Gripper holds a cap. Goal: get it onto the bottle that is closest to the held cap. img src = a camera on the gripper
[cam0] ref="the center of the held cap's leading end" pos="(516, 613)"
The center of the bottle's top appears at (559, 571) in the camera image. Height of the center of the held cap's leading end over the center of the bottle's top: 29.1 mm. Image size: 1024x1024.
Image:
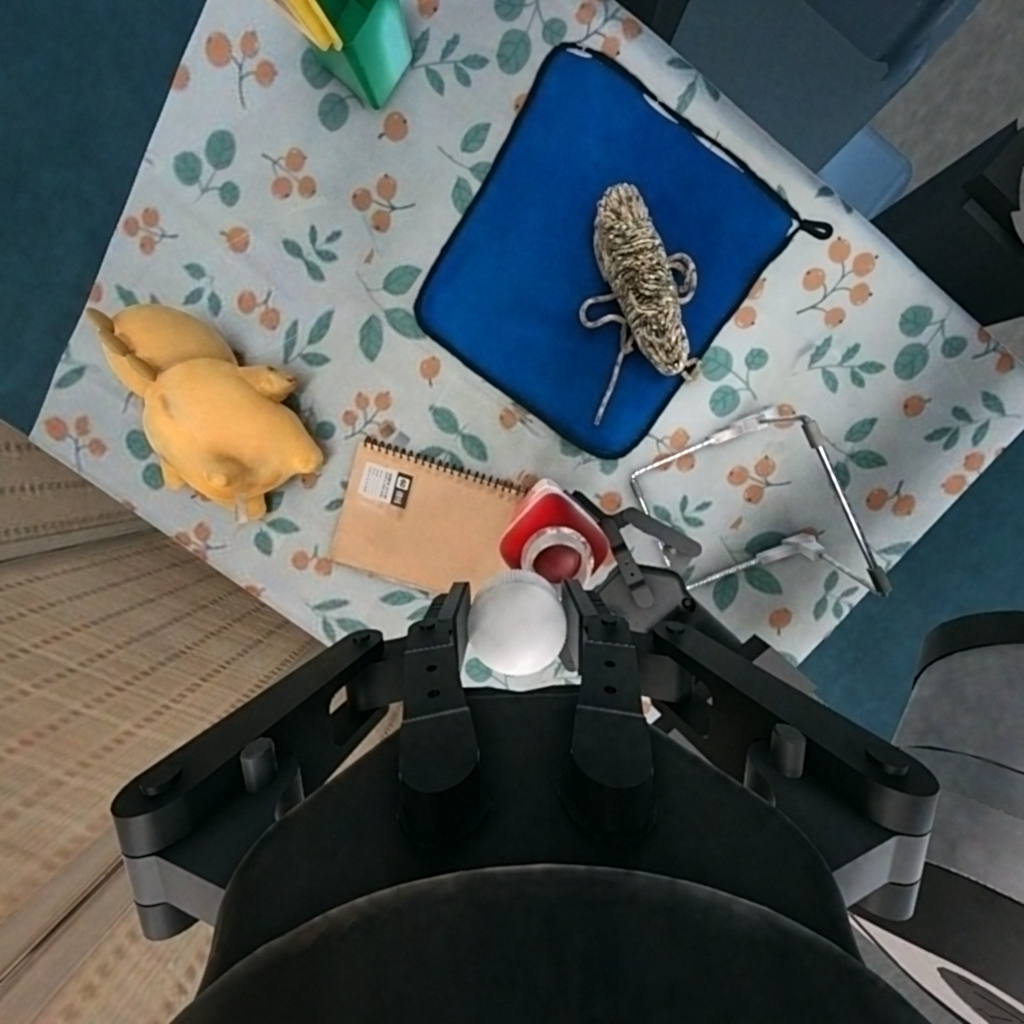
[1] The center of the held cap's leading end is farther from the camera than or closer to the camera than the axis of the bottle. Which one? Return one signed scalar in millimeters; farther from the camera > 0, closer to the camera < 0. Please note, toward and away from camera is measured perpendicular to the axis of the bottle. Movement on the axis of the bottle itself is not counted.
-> 8.9

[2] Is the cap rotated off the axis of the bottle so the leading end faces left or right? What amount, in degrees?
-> 3.5 degrees left

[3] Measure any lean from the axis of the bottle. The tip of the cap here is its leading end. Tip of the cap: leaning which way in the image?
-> Left

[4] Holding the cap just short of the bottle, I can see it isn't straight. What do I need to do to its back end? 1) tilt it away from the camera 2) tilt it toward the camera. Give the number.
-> 1

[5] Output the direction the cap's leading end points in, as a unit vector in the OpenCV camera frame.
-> [0.00, -0.10, 1.00]

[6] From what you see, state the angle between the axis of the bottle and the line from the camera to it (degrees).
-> 19.2

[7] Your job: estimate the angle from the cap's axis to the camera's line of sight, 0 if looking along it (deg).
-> 21.5

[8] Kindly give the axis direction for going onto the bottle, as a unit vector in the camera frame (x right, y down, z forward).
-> [0.06, -0.16, 0.99]

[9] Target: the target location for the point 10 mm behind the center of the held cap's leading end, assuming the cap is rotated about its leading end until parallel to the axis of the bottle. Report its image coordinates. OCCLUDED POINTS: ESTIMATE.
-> (515, 624)

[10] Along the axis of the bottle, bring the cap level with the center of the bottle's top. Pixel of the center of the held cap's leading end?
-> (518, 589)
